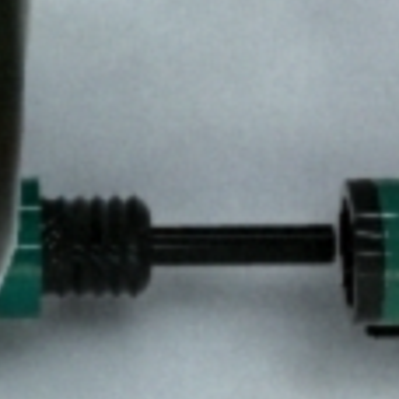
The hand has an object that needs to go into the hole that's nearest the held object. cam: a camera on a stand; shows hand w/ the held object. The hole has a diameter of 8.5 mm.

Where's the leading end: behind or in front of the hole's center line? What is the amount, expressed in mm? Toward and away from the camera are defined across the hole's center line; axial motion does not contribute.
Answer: Can't tell exactly from this view: probably between 3.0 mm behind and 13.0 mm behind. I'd look again from closer, or from another side.

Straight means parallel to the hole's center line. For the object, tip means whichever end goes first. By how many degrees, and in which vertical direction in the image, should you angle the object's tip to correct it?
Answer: 2° up

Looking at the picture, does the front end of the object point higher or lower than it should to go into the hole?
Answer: lower

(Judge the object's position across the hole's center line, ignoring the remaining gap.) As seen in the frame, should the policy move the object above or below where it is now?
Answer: Below

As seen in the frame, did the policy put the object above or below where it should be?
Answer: Above

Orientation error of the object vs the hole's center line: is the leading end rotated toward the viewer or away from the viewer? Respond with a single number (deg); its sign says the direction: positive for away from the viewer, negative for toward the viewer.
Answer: 3

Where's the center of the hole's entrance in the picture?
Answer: (347, 253)

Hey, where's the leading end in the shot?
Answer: (332, 244)

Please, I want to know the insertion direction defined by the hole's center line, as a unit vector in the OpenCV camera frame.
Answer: [1.00, -0.05, 0.06]

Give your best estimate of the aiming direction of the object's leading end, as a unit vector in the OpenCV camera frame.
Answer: [0.99, 0.00, 0.11]

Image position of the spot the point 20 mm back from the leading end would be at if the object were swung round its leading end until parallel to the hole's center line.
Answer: (78, 257)

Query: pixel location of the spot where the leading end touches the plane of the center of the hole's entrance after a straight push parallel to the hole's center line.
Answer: (340, 243)
